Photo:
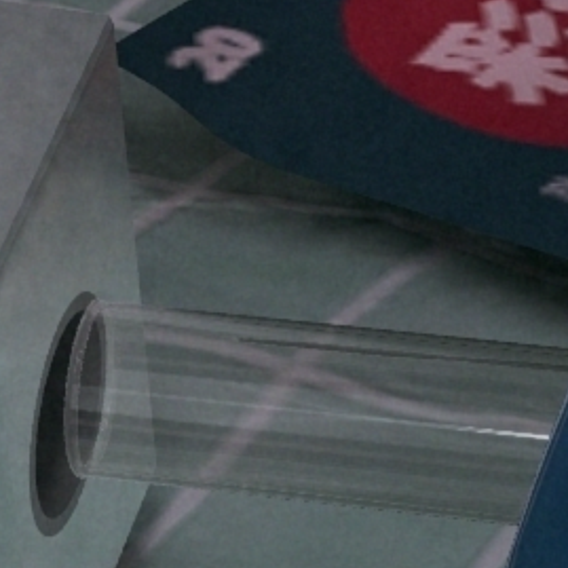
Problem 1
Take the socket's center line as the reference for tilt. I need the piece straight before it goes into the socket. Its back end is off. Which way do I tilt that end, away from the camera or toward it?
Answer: Toward the camera.
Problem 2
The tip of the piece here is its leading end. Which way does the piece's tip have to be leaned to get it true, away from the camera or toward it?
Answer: Away
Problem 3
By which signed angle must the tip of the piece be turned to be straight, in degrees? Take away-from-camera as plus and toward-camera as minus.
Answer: +2°
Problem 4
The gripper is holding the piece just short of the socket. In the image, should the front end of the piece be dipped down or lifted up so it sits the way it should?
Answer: up
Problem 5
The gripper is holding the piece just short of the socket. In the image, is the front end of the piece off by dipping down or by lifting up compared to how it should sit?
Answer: down
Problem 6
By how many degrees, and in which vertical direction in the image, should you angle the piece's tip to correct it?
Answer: 3° up
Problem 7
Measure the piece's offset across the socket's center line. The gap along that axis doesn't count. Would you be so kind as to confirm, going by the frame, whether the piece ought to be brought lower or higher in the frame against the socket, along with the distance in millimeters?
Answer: Lower, 3.1 mm
